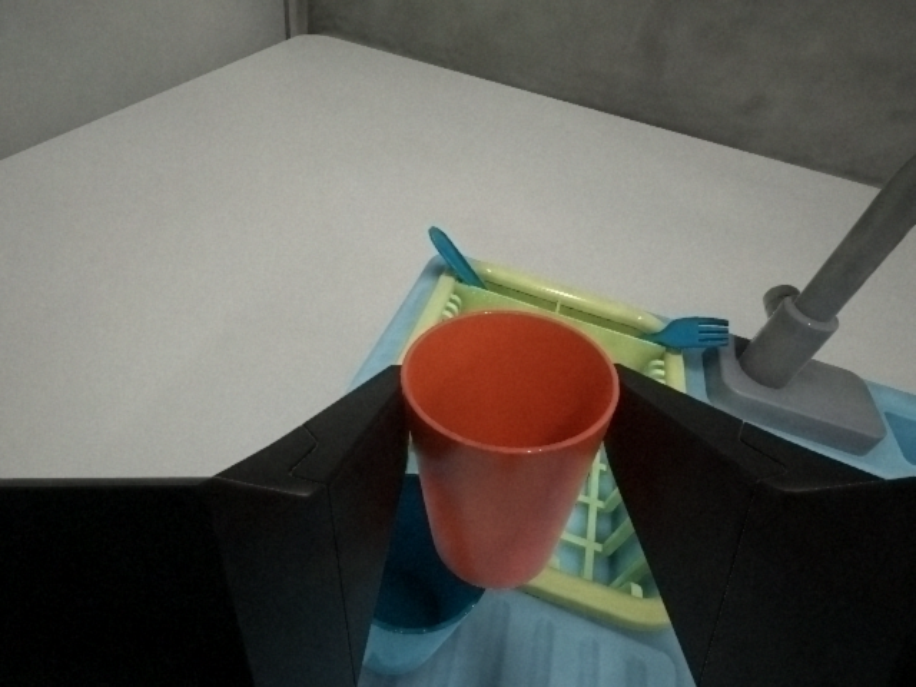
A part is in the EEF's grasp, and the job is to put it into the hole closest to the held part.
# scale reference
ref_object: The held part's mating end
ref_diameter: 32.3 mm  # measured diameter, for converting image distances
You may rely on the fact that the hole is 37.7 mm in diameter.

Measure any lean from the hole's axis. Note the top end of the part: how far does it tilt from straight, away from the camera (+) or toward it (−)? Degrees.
2.9°

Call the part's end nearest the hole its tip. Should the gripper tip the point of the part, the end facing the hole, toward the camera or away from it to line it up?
Away from it

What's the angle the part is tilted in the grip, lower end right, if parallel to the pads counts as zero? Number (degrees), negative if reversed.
-1.2

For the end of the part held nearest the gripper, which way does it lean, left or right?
left

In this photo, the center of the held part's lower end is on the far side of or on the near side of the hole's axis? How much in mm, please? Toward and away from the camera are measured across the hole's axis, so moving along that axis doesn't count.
Far side, 9 mm

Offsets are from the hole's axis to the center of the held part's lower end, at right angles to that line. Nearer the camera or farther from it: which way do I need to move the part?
Nearer the camera.

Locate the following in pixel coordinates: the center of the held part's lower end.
(493, 530)

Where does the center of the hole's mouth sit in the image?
(413, 544)

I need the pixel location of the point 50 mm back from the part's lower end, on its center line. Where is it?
(507, 381)

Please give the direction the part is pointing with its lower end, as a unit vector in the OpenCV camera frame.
[-0.01, 0.79, 0.61]

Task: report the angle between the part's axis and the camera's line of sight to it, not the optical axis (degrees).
33.0°

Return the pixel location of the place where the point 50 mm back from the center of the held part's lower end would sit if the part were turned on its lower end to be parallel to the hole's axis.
(552, 404)

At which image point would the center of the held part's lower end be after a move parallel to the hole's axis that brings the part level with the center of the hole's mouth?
(489, 540)

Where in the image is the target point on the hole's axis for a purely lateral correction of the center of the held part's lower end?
(416, 534)
